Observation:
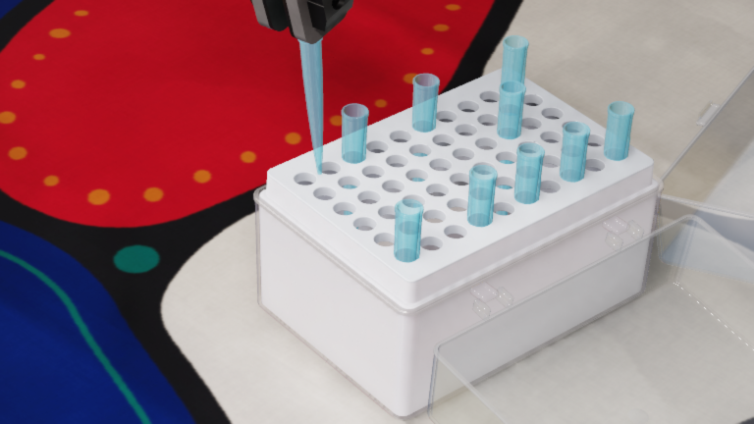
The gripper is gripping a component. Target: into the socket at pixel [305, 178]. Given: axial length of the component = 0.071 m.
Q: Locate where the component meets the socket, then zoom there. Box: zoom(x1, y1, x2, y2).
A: zoom(260, 80, 390, 210)
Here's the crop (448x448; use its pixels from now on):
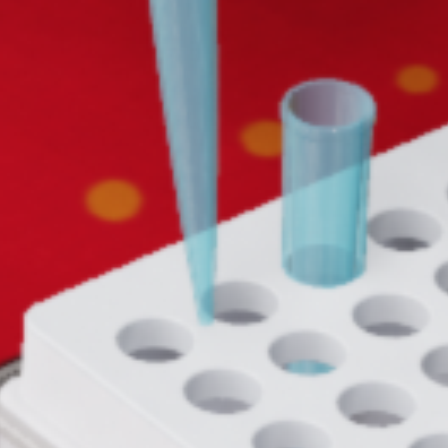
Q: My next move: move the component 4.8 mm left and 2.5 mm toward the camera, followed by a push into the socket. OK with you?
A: No. Tilt the component's back end 4° right and 4° toward the camera, pivoting on its bottom. Then make that move, and push it straight in.
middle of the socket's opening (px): (156, 338)
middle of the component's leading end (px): (206, 322)
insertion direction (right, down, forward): [-0.03, 0.80, 0.59]
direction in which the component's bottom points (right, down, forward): [0.04, 0.84, 0.54]
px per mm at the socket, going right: 10.3
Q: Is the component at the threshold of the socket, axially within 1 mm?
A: yes
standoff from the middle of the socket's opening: 0.3 mm
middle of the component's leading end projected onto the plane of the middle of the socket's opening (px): (206, 325)
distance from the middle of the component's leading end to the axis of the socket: 5.4 mm
